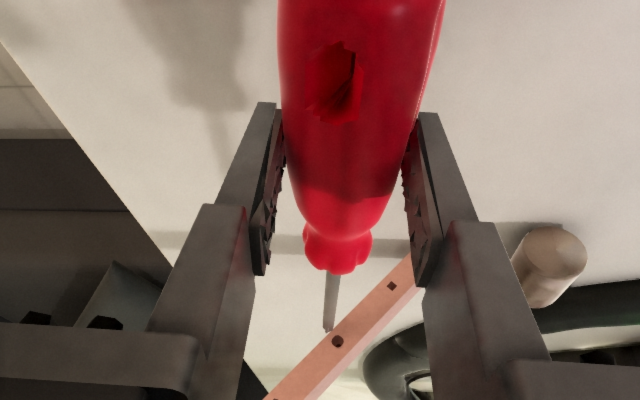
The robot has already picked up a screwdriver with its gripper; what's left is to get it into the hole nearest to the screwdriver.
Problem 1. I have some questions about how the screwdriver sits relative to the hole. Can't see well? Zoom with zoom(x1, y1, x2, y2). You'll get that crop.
zoom(270, 270, 370, 370)
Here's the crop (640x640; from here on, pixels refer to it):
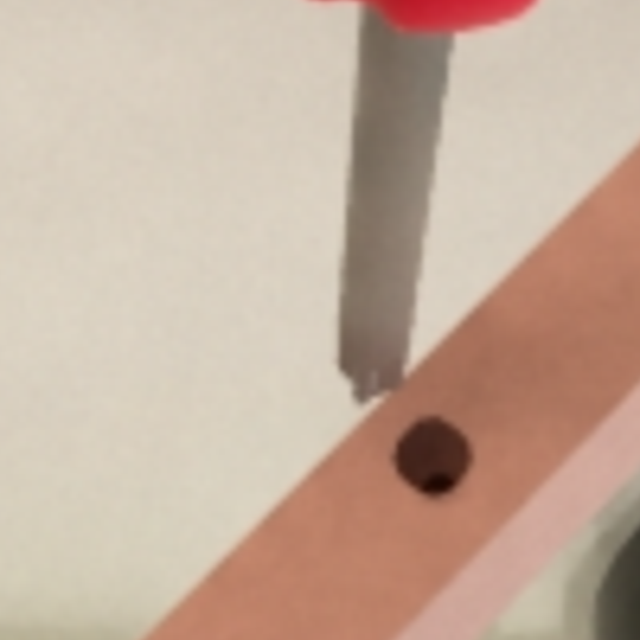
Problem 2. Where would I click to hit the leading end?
(367, 392)
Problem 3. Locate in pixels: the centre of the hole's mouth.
(432, 456)
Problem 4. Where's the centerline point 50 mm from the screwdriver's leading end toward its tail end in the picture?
(393, 163)
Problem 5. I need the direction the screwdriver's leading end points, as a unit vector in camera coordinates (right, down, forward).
[-0.02, 0.56, 0.83]
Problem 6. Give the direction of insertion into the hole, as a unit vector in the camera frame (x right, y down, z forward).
[0.08, 0.58, 0.81]
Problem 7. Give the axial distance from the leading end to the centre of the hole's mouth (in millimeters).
6.3 mm
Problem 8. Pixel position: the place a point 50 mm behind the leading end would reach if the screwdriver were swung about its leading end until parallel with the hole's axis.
(315, 142)
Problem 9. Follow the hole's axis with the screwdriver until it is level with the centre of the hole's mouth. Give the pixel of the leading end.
(373, 417)
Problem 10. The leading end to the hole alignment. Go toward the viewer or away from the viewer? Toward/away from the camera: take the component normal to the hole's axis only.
Toward
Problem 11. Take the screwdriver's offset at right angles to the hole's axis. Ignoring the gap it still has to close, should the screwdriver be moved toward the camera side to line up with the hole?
Yes
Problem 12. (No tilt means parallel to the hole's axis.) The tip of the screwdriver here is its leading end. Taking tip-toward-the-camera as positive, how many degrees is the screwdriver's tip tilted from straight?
-3 degrees
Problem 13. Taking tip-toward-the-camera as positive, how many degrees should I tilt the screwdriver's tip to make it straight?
3 degrees
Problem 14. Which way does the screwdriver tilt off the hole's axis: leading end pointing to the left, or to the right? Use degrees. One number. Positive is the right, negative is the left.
-6
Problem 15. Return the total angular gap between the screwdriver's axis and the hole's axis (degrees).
6°
